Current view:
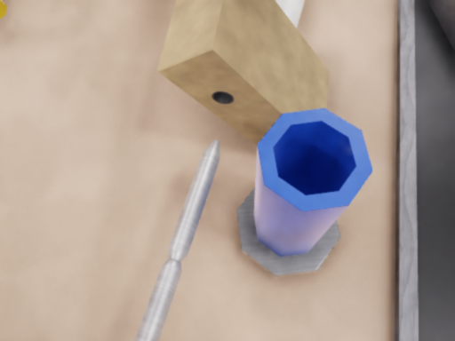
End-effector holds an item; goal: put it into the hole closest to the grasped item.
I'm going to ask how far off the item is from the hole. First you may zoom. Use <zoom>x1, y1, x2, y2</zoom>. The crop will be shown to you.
<zoom>110, 50, 290, 230</zoom>
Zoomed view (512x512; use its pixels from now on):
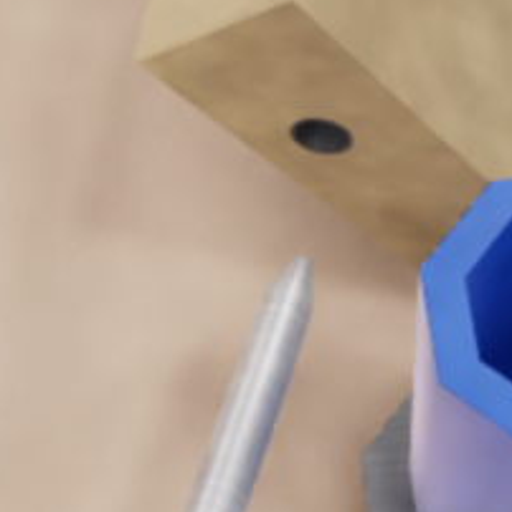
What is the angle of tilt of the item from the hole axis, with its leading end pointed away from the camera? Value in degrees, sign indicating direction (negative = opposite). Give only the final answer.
5
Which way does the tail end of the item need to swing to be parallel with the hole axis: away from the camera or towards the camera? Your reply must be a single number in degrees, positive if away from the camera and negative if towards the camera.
5
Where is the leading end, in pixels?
(302, 260)
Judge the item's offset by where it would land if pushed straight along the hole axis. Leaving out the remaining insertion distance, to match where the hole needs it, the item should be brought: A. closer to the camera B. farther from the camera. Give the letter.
A
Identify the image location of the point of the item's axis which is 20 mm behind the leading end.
(258, 388)
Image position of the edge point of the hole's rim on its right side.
(348, 142)
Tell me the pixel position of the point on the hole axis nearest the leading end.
(299, 249)
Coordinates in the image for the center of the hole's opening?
(321, 136)
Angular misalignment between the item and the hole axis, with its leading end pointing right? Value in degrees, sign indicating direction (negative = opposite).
7
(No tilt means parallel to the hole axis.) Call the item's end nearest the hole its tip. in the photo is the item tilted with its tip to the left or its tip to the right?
right
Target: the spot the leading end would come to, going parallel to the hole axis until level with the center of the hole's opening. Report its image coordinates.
(324, 150)
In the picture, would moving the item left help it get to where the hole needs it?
Yes
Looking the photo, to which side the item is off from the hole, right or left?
Right
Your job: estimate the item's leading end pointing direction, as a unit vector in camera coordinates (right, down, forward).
[0.27, -0.86, 0.44]
